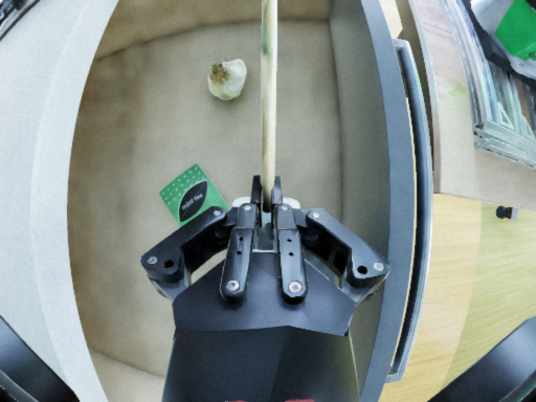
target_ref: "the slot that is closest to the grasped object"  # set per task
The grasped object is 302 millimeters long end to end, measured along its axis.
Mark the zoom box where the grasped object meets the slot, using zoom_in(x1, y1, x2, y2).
zoom_in(190, 90, 360, 260)
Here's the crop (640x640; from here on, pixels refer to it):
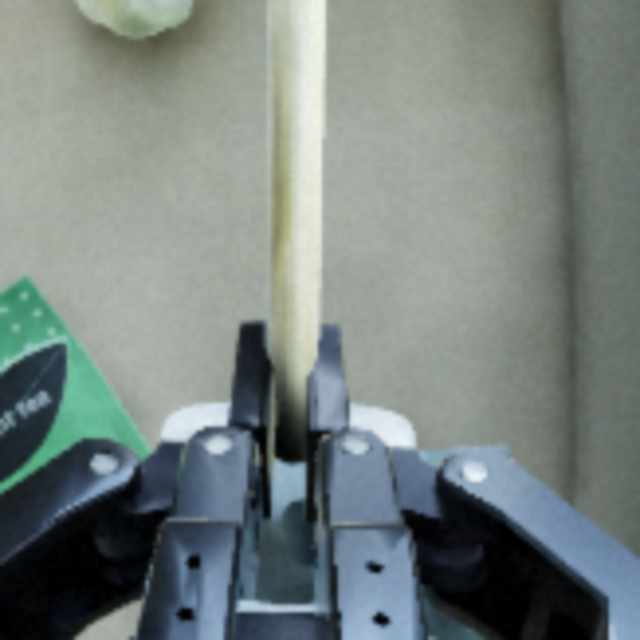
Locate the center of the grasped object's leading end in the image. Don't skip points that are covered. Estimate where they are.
(291, 450)
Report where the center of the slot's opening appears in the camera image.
(307, 530)
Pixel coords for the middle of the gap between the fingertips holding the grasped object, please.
(290, 362)
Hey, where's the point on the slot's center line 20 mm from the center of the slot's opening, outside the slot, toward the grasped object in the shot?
(303, 448)
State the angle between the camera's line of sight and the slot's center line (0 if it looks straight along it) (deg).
56
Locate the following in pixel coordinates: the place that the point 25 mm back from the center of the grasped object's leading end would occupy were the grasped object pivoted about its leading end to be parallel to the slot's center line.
(284, 334)
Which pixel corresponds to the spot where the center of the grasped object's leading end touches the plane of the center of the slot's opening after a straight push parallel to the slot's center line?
(296, 531)
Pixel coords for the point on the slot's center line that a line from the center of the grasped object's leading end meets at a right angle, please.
(303, 449)
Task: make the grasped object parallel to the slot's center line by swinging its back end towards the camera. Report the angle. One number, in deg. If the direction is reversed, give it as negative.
8
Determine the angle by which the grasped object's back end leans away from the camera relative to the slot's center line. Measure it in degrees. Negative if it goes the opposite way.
8
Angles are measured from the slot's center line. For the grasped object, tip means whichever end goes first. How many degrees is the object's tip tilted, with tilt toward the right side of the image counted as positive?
-4°
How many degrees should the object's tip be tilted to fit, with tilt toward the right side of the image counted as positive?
4°
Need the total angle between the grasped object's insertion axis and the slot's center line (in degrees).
9
